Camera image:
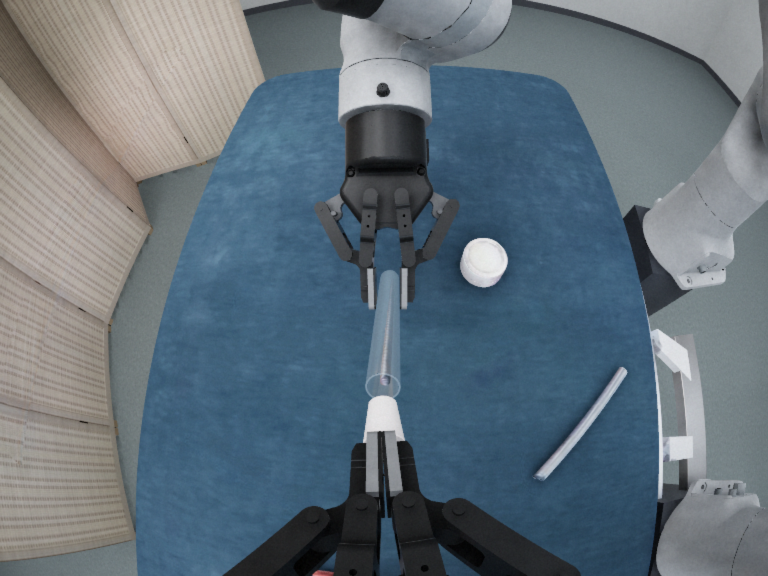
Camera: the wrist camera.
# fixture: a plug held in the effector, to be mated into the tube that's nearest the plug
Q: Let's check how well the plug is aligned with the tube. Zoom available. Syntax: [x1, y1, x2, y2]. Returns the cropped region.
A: [340, 330, 450, 440]
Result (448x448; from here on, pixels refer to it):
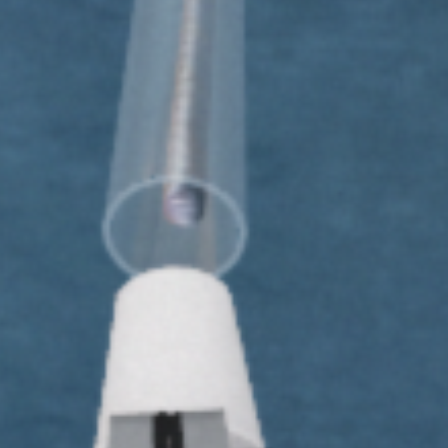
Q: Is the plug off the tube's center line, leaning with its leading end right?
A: no
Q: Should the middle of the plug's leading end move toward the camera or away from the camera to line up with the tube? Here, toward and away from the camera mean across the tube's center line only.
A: away
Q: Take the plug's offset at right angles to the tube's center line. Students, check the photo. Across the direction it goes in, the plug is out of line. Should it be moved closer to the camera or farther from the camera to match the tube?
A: Farther
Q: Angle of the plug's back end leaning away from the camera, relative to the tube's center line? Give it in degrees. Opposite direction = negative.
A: +14.4
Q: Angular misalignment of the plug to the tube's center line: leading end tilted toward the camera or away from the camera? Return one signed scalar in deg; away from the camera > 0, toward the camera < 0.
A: -14.4
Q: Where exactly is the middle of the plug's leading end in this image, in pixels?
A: x=173, y=297
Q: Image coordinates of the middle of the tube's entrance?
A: x=174, y=235
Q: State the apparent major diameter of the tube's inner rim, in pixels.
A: 126 px
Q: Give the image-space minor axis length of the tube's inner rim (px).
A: 99 px
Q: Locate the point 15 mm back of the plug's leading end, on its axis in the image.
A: x=176, y=392
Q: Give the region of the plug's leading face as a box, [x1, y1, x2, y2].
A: [115, 264, 230, 329]
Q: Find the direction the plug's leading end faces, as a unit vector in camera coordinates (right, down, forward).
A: [-0.03, -0.58, 0.82]
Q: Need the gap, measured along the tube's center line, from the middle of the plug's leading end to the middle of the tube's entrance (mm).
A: 19 mm
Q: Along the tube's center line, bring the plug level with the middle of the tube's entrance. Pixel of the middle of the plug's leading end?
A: x=177, y=213
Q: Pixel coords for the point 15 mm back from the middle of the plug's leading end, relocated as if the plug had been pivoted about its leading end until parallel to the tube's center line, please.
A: x=169, y=373
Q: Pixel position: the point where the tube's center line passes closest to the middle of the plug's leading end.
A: x=169, y=320
